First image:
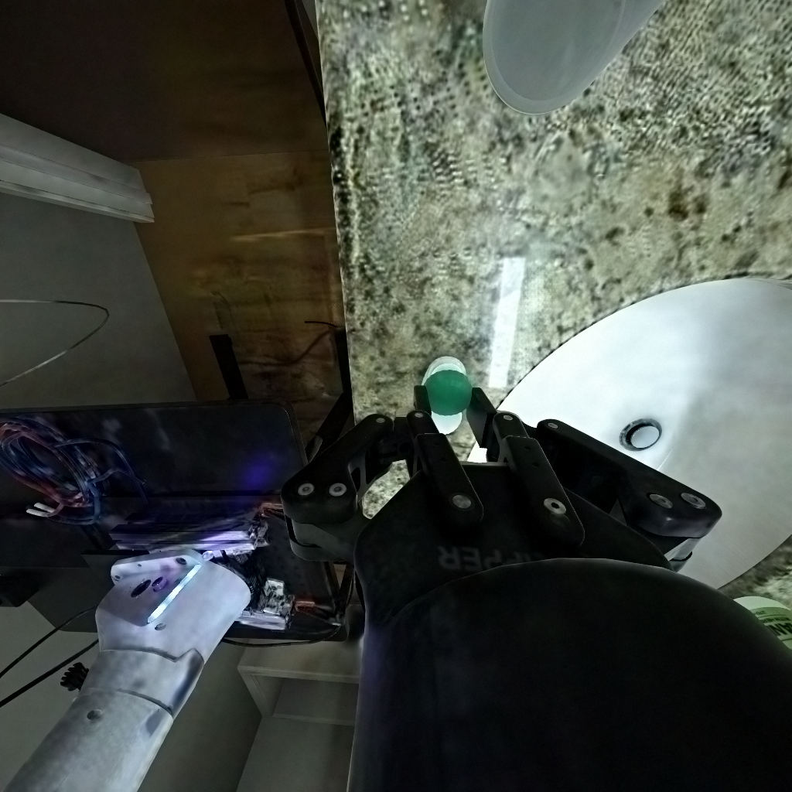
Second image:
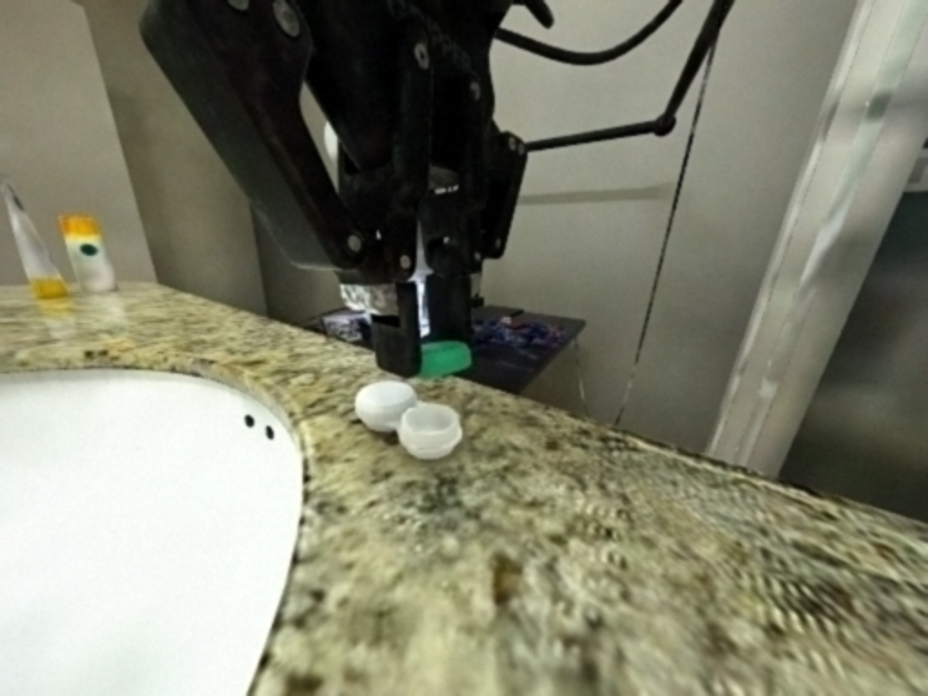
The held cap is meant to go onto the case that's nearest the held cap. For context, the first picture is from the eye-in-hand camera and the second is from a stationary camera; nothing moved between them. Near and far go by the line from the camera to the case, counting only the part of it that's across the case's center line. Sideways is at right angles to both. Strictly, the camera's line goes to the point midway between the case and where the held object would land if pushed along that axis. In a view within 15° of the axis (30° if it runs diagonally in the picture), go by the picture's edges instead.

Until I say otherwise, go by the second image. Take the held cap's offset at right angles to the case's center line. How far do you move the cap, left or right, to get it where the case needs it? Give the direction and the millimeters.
2.5 mm left
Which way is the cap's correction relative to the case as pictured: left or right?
Left
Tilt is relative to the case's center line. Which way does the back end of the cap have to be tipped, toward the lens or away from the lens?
Toward the lens
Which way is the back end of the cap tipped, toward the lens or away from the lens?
Away from the lens
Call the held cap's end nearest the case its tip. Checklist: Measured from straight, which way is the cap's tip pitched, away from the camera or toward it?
The tip is pitched 10° toward the camera.
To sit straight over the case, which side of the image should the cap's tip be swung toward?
Left
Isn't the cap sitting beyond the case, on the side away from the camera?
Yes
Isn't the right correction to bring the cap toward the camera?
Yes
